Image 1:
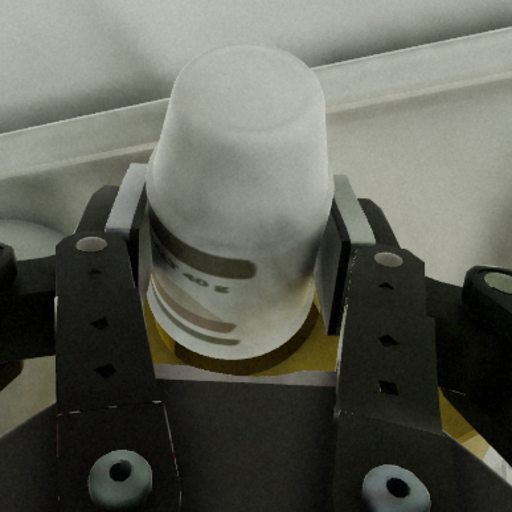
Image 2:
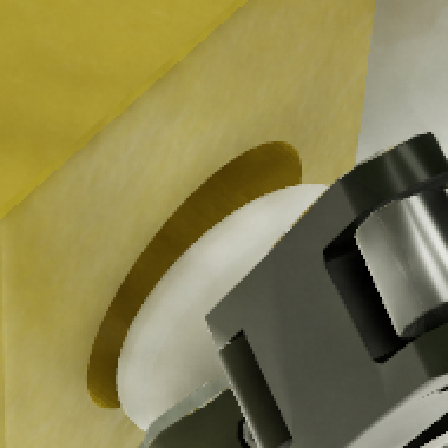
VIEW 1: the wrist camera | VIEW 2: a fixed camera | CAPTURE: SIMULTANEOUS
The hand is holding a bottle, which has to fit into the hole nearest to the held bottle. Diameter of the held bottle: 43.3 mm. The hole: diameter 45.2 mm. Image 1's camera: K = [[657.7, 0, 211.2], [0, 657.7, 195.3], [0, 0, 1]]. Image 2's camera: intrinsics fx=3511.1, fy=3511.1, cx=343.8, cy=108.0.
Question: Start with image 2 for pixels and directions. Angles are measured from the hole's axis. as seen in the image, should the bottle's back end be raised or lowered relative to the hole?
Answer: it should be raised.
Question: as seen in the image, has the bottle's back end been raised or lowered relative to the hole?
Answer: it's been lowered.
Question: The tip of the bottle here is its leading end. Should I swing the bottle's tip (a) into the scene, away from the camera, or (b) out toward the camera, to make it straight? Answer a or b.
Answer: b
